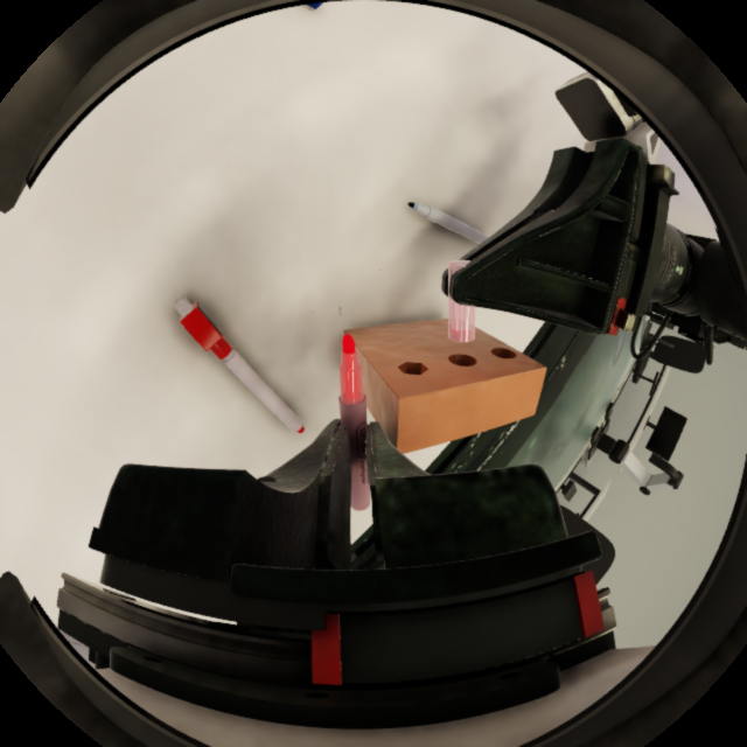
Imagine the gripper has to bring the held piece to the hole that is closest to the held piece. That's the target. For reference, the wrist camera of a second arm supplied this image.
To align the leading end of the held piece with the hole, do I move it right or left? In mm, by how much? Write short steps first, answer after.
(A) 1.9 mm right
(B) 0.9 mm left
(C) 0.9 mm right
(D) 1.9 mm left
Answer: Leading end at (461, 337), hole at (462, 360)
Gap along the axis ≈ 11.1 mm
Pushed straight in, it lands at (459, 357)
Its miss has a component of 3.6 px left
Scale that way ≈ 1.89 px/mm
Offset = 3.6 / 1.89 = 1.9 mm
=> A
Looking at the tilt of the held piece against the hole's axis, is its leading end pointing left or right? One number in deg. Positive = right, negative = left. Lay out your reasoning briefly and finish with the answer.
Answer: Leading end at (461, 337)
30 mm back along its center line: (461, 279)
If it were straight, that would be at (466, 279)
The difference has a component of 4.9 px left
At about 2.05 px/mm, that's 4.9 / 2.05 = 2.4 mm
Its rear end leans asin(2.4 / 30) = 5° that way, so its leading end points right
=> 5
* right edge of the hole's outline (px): (477, 361)
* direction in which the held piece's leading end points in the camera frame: [0.09, 0.88, 0.46]
